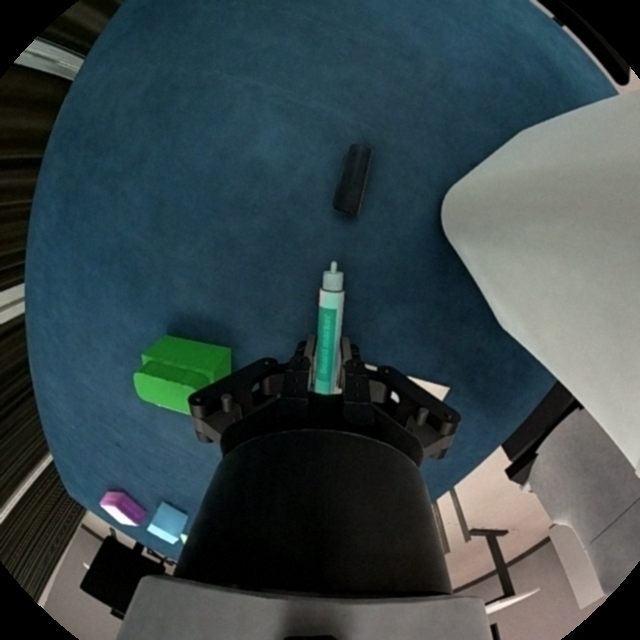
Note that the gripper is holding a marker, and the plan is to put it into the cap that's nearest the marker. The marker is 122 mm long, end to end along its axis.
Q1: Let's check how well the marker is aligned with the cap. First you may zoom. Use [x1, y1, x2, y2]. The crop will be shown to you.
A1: [230, 180, 380, 330]
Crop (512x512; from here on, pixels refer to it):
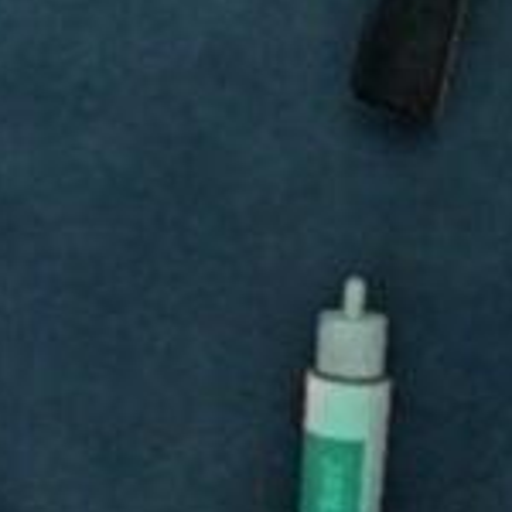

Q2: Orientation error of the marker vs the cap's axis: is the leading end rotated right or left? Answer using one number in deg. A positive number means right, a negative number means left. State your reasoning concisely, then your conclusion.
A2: Leading end at (355, 277)
30 mm back along its center line: (345, 428)
If it were straight, that would be at (320, 423)
The difference has a component of 25.6 px right
At about 5.05 px/mm, that's 25.6 / 5.05 = 5.1 mm
Its rear end leans asin(5.1 / 30) = 10° that way, so its leading end points left
=> -10

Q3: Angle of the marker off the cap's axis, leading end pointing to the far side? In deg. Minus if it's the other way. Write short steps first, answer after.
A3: If it were straight, the marker would be seen about 98° from end-on
It's seen about 97° from end-on
Its rear end leans 98 - 97 = 1° to the near side, so its leading end points to the far side
=> +1

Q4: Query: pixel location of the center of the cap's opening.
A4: (394, 108)

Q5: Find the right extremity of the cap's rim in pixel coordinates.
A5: (432, 117)

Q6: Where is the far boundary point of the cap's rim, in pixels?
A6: (394, 109)

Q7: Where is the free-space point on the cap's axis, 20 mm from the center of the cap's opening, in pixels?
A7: (370, 210)

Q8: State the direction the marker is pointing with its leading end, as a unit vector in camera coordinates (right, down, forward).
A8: [0.05, -0.94, -0.33]

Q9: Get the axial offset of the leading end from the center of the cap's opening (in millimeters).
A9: 33.1 mm

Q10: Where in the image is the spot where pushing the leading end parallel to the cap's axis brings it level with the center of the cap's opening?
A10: (396, 108)

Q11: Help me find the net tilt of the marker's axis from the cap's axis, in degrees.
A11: 10°
